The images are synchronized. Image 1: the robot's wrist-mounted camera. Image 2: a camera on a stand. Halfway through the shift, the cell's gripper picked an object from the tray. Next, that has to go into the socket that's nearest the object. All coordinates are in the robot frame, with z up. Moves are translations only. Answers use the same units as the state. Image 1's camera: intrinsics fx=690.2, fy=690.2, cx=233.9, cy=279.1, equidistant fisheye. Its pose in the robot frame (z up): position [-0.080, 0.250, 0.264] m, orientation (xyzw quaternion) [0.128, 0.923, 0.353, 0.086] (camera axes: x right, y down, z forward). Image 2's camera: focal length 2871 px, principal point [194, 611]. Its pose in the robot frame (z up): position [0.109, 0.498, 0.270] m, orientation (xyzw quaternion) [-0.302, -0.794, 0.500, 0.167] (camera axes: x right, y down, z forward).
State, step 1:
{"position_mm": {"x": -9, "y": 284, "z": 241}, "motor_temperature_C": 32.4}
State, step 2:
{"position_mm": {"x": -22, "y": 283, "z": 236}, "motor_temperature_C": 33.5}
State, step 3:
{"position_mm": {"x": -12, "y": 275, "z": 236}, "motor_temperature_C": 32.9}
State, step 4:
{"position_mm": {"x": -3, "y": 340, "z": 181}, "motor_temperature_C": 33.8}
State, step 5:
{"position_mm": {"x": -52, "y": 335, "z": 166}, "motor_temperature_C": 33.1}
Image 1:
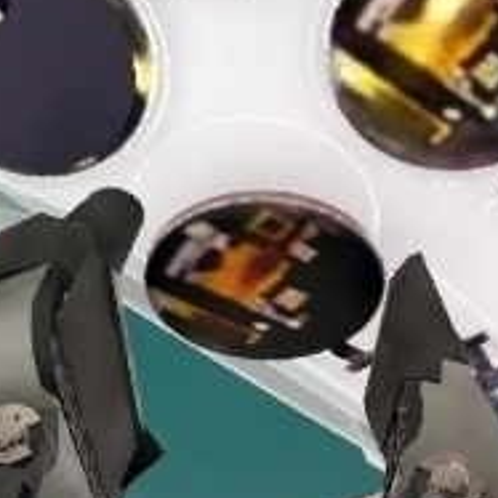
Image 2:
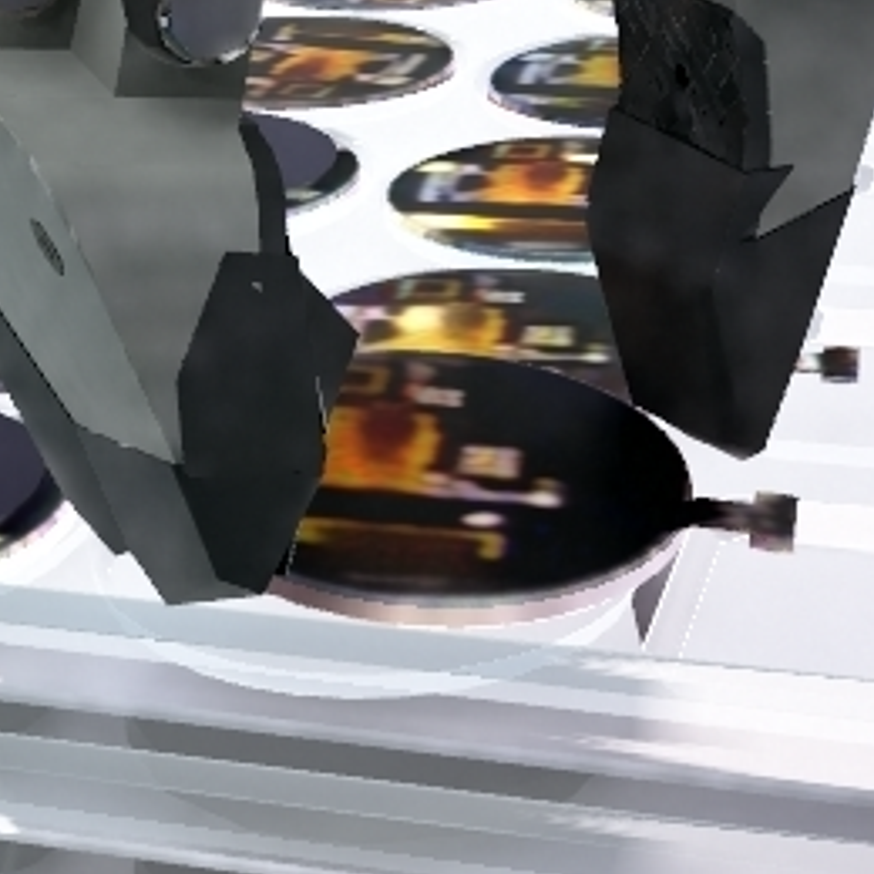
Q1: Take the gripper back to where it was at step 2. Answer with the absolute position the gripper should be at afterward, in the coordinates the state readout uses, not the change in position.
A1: {"x": -22, "y": 283, "z": 236}
